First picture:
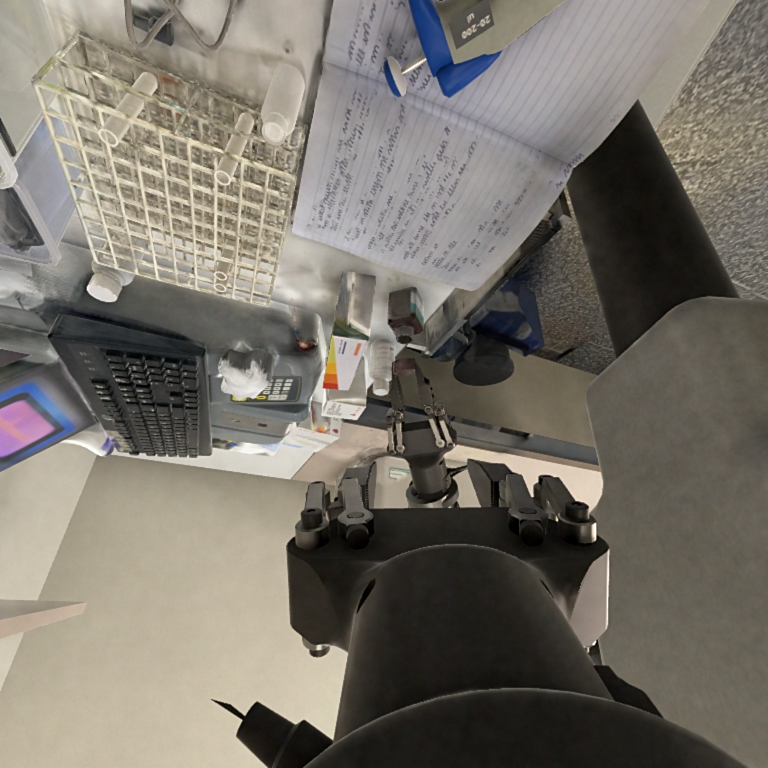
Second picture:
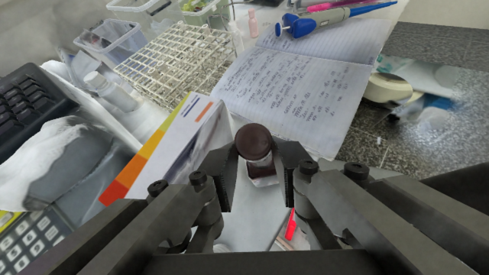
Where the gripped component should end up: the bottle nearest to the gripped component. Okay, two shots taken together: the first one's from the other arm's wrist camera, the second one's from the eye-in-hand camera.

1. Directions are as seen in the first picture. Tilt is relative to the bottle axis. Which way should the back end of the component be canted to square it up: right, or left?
It should be canted left.
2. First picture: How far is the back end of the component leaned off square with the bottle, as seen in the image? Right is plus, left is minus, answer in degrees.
6°
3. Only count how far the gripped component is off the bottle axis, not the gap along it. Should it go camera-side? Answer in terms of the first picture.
Yes.
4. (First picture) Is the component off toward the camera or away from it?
away
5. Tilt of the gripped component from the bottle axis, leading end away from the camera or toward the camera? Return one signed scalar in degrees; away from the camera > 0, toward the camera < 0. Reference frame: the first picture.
-13
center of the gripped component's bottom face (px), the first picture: (403, 361)
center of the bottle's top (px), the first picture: (404, 339)
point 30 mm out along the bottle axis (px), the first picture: (404, 359)
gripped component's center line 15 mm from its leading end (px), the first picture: (405, 372)
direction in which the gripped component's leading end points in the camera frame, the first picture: [-0.08, -0.96, 0.26]
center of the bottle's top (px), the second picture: (260, 151)
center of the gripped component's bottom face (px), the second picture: (254, 145)
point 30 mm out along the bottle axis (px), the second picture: (256, 137)
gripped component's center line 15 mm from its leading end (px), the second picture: (253, 140)
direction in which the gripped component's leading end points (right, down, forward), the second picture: [0.13, 0.25, 0.96]
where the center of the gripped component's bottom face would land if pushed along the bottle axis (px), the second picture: (258, 157)
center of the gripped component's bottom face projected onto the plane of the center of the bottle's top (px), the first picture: (404, 342)
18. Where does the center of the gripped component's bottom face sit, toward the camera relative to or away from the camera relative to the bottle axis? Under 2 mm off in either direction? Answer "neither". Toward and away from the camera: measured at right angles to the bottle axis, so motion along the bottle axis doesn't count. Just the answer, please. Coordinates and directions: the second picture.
toward
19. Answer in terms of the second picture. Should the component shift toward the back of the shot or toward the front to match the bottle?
Toward the back
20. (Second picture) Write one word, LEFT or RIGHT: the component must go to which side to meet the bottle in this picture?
RIGHT
